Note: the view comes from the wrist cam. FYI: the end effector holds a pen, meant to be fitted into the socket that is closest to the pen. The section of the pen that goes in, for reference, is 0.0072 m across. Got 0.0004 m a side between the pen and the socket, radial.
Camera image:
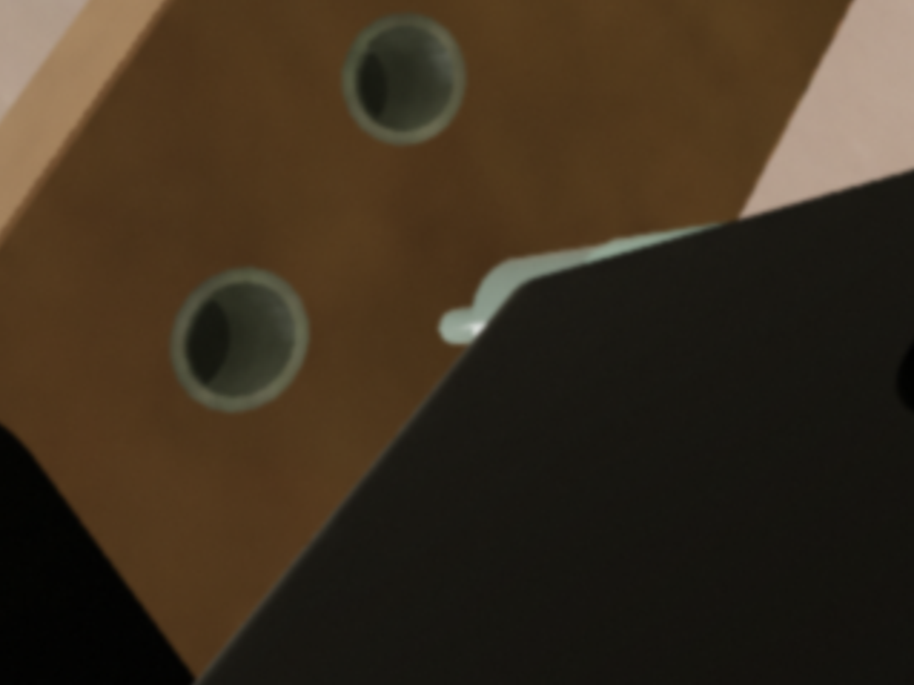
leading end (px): [446, 328]
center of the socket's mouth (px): [240, 339]
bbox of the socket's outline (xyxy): [184, 281, 295, 397]
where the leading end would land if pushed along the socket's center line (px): [203, 339]
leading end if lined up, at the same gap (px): [486, 328]
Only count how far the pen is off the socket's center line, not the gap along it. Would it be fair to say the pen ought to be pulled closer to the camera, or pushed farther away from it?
pushed
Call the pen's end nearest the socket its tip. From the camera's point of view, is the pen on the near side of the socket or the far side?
The near side.
